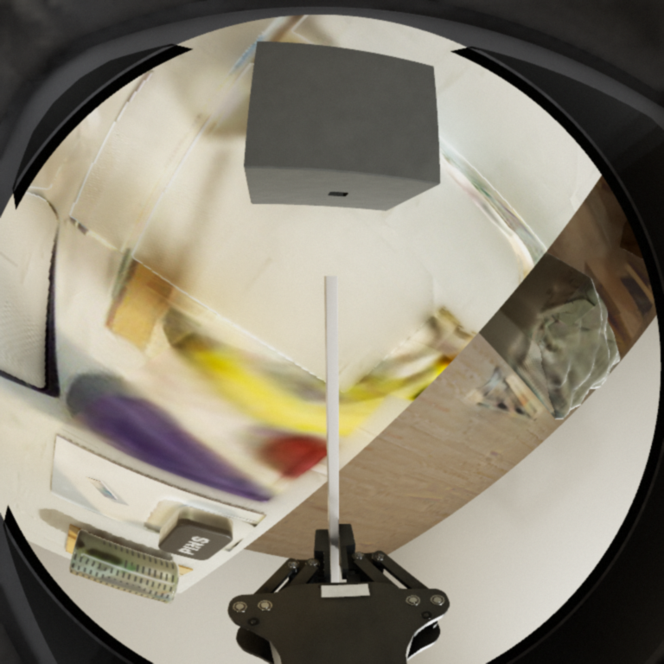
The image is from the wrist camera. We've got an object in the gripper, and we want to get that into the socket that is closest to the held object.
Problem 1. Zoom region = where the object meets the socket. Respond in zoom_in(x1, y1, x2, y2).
zoom_in(230, 170, 420, 360)
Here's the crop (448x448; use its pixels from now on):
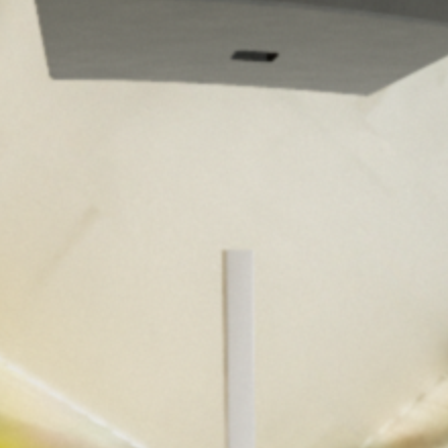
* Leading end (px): (237, 250)
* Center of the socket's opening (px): (254, 56)
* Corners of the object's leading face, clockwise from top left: (221, 250), (224, 250), (254, 249), (250, 249)
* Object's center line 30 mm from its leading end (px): (239, 412)
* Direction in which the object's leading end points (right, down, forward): [-0.01, -0.99, -0.16]
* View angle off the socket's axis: 76°
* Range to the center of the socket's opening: 14.5 cm
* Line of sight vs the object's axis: 90°
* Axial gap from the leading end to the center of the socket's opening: 34.3 mm
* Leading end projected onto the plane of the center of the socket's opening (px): (242, 65)
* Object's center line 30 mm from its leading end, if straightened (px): (233, 412)
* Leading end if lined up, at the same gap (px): (249, 249)
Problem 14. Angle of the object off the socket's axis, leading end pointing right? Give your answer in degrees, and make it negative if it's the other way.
-2
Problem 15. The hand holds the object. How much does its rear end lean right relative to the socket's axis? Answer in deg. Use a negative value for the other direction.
+2
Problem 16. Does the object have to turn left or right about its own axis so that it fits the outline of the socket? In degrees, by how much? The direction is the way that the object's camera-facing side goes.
Hard to tell from this view: somewhere between 1° left and 32° right. I'd look again from closer, or from another side.
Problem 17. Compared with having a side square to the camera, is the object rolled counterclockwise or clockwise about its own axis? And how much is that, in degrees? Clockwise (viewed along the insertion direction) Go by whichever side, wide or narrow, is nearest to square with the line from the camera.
Can't tell exactly from this view: probably between 21° clockwise and 12° counterclockwise. I'd look again from closer, or from another side.
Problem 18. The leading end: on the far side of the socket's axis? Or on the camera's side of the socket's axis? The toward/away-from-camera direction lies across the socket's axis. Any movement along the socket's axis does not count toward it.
Far side
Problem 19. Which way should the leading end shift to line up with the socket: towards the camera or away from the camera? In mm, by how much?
Towards, 7.3 mm
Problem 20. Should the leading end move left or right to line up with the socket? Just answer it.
Right
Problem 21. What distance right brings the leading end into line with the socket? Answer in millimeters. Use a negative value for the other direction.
+2.2
